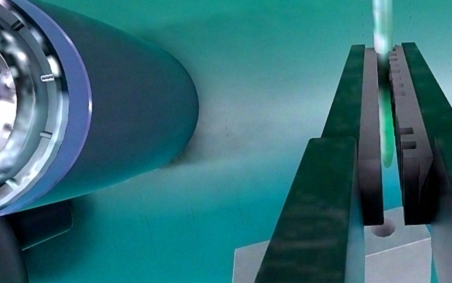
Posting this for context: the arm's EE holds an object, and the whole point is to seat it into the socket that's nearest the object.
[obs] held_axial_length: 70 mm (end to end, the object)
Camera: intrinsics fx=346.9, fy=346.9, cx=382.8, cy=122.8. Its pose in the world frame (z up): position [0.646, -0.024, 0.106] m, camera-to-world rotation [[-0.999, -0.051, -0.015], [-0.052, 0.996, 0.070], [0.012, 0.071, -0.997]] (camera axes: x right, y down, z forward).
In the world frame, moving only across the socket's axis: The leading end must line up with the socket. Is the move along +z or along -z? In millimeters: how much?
-z, 0.6 mm
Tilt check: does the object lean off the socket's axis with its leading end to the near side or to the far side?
Far side
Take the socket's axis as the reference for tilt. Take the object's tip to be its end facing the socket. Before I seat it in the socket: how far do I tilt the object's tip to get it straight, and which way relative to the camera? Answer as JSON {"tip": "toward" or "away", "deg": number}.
{"tip": "toward", "deg": 8}
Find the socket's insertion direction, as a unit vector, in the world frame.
[-0.09, 0.89, -0.45]
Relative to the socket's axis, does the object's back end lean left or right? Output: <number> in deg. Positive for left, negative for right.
0
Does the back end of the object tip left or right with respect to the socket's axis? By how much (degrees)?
0°
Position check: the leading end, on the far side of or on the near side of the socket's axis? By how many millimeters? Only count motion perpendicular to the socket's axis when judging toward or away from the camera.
Near side, 0.7 mm
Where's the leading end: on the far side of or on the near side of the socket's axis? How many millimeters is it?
Near side, 0.7 mm
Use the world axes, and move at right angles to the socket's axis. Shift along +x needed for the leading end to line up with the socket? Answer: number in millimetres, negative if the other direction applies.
2.7
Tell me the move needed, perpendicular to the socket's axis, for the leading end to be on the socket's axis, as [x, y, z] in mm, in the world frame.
[2.7, 0.0, -0.6]
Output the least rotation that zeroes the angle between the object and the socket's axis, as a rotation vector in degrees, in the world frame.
[8, 1, 0]
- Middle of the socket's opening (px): [383, 227]
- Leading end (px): [387, 170]
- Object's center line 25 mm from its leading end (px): [385, 111]
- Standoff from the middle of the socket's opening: 28.2 mm
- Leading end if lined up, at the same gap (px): [379, 169]
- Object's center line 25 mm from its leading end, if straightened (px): [384, 105]
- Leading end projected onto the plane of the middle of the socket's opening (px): [390, 228]
